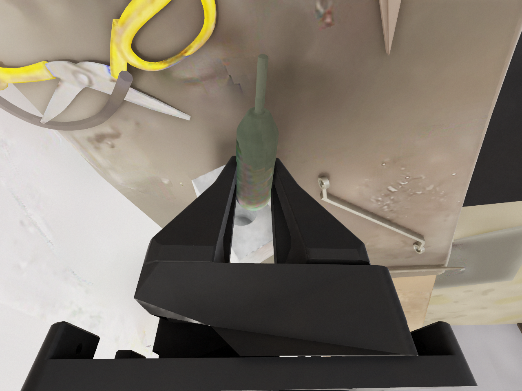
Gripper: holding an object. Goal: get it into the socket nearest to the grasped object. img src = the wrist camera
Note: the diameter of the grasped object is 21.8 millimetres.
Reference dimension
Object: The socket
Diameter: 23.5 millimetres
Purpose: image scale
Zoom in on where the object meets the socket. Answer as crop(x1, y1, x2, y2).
crop(130, 60, 350, 280)
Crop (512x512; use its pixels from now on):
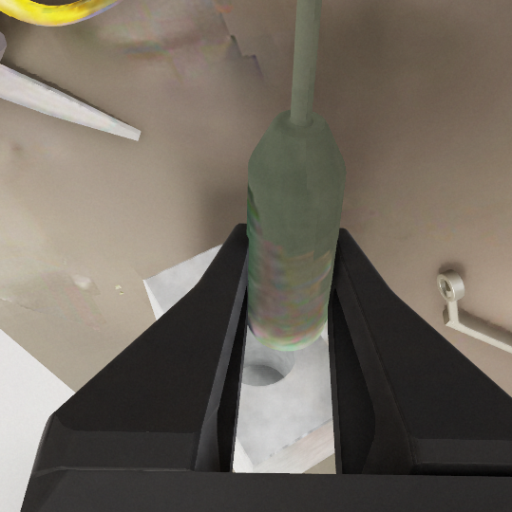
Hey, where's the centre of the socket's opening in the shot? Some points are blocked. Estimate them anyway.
(259, 350)
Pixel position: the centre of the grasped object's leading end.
(285, 322)
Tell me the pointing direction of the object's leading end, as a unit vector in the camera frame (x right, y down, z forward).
[-0.07, 0.65, 0.76]
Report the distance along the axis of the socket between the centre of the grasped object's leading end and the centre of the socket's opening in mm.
25.4 mm
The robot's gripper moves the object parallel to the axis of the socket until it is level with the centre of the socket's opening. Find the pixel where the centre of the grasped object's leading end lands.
(282, 359)
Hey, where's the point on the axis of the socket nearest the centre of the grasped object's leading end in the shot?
(259, 311)
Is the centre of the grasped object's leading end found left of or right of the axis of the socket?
Right
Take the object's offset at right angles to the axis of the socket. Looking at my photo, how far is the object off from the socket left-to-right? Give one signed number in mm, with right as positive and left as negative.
+7.2 mm
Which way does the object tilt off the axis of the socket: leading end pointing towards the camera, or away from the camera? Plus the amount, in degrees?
12.6° towards
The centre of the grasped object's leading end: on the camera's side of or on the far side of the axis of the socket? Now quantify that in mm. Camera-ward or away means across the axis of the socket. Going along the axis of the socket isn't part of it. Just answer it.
2.7 mm to the camera's side
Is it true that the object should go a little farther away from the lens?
Yes
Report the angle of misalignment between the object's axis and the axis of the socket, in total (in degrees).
12.6
